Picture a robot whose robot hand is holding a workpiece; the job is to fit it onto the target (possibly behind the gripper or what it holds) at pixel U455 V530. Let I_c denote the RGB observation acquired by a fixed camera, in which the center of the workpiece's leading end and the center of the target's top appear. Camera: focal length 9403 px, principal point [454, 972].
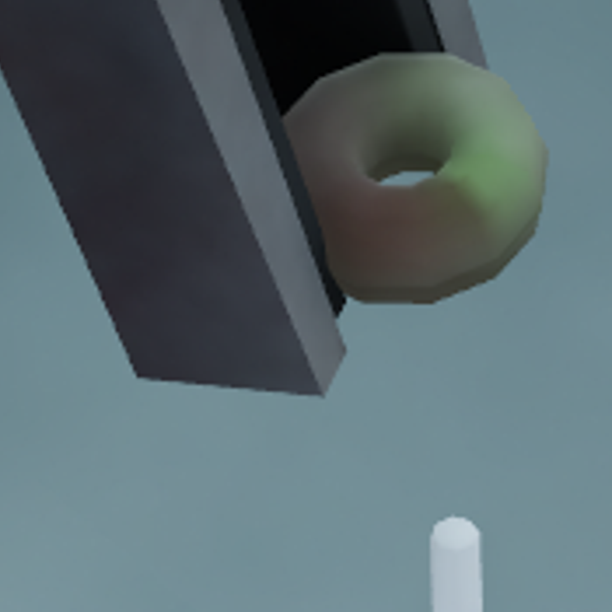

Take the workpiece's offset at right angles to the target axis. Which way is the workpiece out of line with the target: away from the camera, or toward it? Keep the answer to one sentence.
It is out of line toward the camera.
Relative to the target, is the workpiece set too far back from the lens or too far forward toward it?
Too far forward toward the lens, 0.9 mm.
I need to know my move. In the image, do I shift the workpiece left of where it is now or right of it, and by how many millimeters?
Right of it, 2.4 mm
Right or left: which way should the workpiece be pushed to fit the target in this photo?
It should be pushed to the right.
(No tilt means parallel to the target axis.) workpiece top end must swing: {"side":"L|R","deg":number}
{"side":"R","deg":5}
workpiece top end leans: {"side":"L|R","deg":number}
{"side":"L","deg":5}
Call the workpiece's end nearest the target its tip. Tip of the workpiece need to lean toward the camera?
Yes
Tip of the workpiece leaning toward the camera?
No
